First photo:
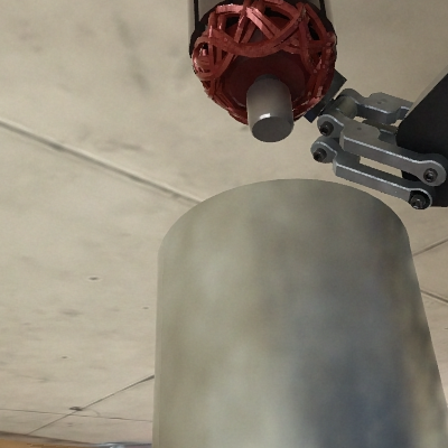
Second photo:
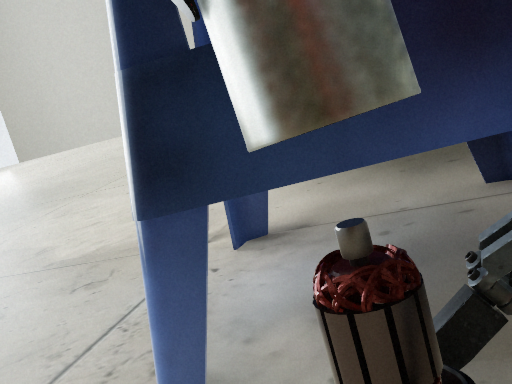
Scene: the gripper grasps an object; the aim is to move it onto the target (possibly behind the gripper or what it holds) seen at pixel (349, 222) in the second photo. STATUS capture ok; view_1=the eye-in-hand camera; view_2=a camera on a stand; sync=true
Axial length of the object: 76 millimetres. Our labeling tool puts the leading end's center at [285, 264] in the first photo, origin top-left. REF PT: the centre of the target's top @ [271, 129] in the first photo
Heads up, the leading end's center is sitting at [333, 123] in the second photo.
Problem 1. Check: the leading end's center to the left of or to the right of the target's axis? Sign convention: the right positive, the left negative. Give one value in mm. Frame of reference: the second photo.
2.7

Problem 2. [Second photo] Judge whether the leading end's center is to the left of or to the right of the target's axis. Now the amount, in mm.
right, 2.7 mm

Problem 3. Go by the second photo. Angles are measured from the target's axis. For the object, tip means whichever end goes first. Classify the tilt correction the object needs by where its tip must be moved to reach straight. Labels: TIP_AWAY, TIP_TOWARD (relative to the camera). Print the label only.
TIP_AWAY

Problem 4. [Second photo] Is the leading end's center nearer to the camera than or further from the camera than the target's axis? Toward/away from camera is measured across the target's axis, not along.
nearer

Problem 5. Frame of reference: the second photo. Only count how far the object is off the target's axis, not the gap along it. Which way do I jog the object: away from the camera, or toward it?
away

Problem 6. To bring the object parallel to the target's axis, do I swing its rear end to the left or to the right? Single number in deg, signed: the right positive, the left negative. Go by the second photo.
4
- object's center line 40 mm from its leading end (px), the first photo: [301, 426]
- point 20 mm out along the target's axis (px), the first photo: [278, 196]
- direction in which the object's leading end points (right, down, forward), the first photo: [-0.10, -0.85, 0.52]
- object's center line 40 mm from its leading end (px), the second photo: [293, 6]
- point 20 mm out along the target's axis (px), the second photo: [336, 168]
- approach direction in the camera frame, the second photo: [0.27, 0.94, 0.20]
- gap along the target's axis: 35.7 mm
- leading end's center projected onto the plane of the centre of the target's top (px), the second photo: [358, 224]
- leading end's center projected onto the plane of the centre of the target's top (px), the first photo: [273, 142]

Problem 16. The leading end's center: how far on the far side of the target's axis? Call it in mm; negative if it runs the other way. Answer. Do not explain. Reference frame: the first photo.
5.1

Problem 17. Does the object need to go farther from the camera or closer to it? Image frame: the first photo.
Closer to the camera, by 5.1 mm.
